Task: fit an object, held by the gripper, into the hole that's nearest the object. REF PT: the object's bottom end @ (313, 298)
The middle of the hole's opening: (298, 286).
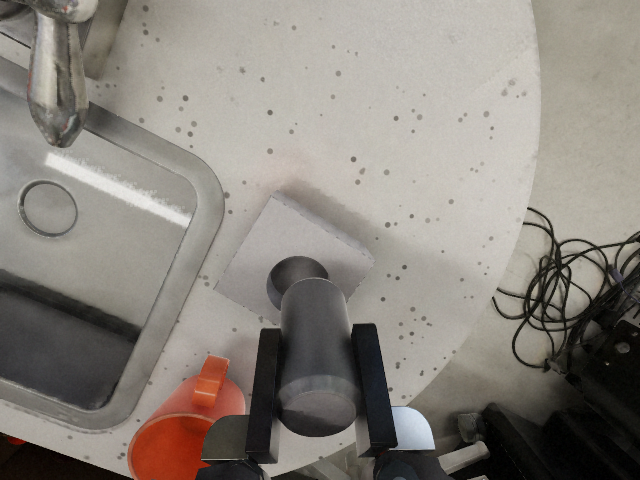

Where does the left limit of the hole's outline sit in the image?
(266, 286)
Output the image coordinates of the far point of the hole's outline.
(298, 316)
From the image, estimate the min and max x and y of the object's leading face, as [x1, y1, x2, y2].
[285, 275, 340, 319]
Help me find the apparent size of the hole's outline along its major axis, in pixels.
64 px
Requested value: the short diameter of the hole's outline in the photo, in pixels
60 px
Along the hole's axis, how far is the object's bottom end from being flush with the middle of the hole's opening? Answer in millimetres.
10.2 mm
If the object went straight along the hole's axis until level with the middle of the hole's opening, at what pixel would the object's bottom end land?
(312, 290)
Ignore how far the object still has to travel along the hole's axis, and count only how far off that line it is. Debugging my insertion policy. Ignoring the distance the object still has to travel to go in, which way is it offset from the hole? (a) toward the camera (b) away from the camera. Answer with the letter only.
b
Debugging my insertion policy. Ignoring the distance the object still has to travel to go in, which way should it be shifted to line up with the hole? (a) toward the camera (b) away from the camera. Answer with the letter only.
a
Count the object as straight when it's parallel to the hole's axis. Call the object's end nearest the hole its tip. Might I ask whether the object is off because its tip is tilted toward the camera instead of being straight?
Yes
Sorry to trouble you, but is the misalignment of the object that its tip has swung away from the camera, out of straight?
No
